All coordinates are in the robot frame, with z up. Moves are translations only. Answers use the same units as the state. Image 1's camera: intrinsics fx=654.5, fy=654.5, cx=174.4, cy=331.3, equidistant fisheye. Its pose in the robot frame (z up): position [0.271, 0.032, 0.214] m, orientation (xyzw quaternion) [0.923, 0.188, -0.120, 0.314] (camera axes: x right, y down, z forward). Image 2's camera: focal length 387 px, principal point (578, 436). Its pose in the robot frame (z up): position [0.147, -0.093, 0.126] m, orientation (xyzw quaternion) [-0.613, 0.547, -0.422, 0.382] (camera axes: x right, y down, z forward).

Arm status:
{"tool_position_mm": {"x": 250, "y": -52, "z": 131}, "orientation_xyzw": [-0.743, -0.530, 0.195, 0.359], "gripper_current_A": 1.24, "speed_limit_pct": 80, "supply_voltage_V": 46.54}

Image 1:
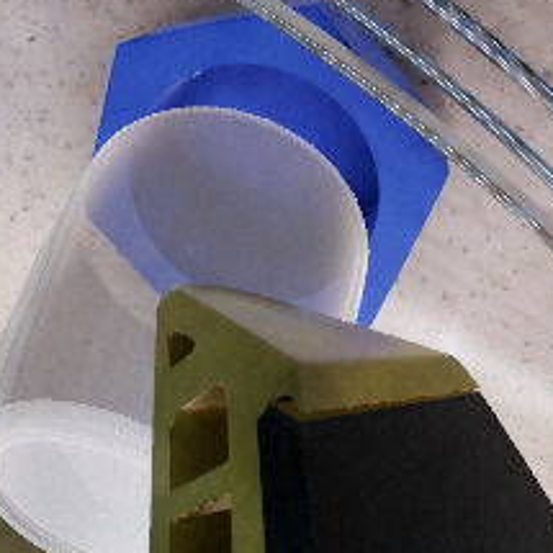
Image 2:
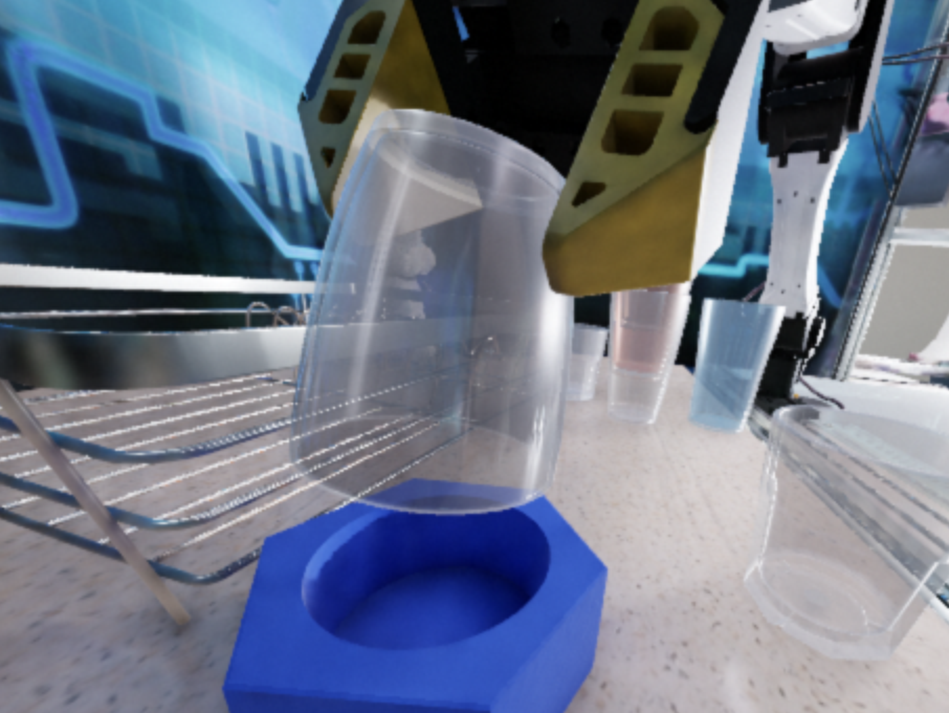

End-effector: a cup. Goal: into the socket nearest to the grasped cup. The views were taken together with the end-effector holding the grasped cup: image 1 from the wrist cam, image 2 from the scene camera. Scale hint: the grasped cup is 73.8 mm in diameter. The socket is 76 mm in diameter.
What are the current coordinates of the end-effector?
{"x": 250, "y": -52, "z": 131}
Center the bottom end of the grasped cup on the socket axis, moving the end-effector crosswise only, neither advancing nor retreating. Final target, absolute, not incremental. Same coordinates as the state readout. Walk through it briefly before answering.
Now at {"x": 250, "y": -52, "z": 131}
Move by {"x": -1, "y": 0, "z": 0}
x: 250 - 1 = 249
y: -52 + 0 = -52
z: 131 + 0 = 131
=> {"x": 249, "y": -52, "z": 131}
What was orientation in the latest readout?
[-0.743, -0.530, 0.195, 0.359]
